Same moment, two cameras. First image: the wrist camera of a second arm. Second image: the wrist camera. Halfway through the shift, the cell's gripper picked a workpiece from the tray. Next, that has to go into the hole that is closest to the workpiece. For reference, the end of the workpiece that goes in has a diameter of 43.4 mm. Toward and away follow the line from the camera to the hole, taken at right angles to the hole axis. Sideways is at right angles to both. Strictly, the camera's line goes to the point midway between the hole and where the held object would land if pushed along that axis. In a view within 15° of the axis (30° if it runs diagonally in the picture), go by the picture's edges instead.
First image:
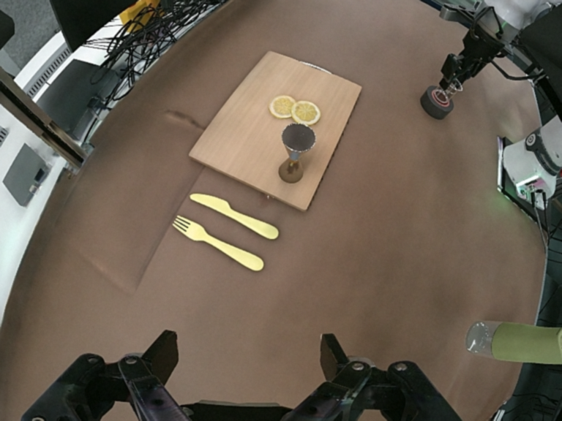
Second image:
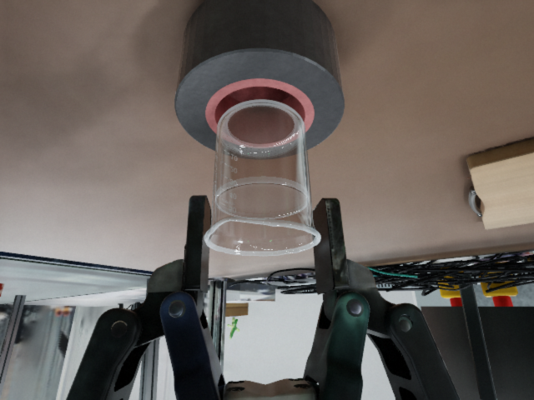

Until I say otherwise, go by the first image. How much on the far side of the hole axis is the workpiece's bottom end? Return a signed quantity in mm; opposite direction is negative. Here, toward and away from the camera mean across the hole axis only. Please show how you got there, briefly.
The first image: leading end at [440, 96], hole at [440, 97]
The second image: leading end at [261, 125], hole at [260, 119]
Let g be the gap along the axis, d the offset away from the first image's camera, and s the offset to the right in the first image
s ≈ -2.1 mm
In the first image it looks 2.0 mm out along the axis: 0.83 g + 0.56 d = 2.0
In the second image it looks 0.6 mm across the axis (right is positive): -0.95 d - 0.32 s = 0.6
Solving: g = 2.4 mm, d = 0.1 mm
=> 0.1
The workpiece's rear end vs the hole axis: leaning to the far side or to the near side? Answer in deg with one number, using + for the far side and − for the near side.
-1
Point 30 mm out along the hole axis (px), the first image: [446, 90]
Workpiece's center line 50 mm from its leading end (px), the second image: [262, 219]
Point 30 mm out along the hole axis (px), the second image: [260, 173]
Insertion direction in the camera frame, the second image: [-0.01, -0.93, 0.38]
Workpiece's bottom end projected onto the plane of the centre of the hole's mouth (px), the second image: [261, 121]
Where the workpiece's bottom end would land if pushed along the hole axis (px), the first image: [440, 97]
